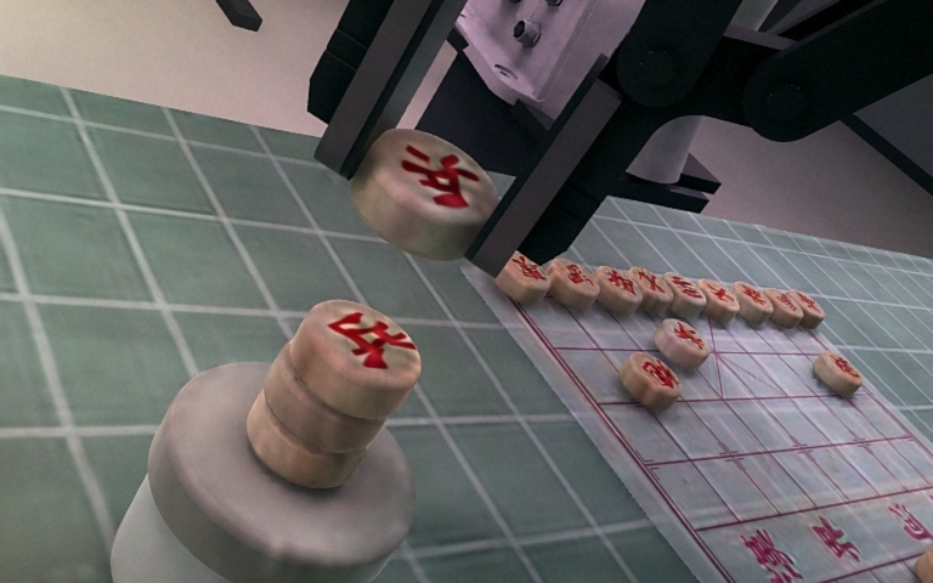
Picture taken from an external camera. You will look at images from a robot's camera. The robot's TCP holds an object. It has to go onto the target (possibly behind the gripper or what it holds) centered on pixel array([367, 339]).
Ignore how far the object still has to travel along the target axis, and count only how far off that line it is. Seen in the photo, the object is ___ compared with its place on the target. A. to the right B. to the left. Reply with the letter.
B
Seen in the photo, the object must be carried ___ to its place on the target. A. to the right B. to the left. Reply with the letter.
A
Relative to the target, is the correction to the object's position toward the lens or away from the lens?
Away from the lens
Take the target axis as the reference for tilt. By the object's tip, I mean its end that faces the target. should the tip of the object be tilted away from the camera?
no
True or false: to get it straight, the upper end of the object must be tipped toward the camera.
False
